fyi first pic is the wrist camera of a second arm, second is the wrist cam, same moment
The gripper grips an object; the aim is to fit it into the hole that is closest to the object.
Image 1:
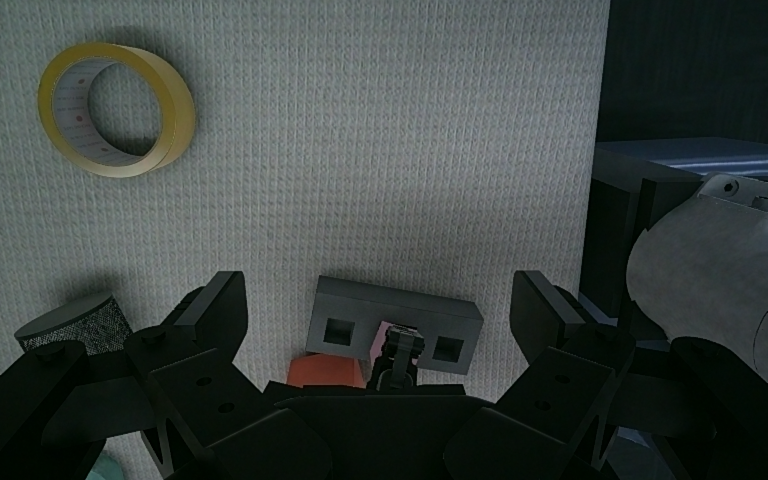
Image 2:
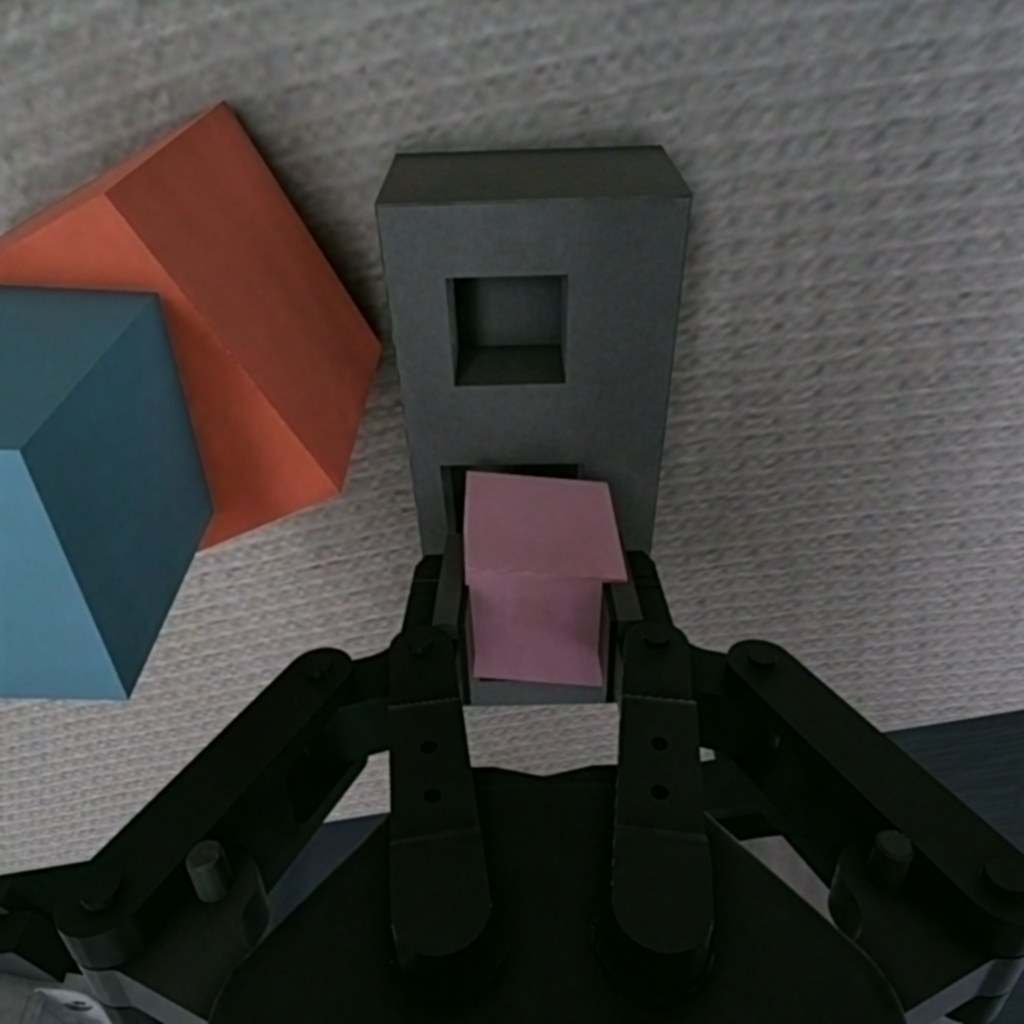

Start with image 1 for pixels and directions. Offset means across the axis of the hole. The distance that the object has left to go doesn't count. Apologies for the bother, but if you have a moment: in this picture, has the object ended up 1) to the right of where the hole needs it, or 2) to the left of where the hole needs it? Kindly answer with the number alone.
2
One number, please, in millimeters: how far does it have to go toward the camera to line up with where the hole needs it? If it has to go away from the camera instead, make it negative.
-5.0 mm
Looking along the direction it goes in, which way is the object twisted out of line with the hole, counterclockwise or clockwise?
It's twisted 7° clockwise out of line.
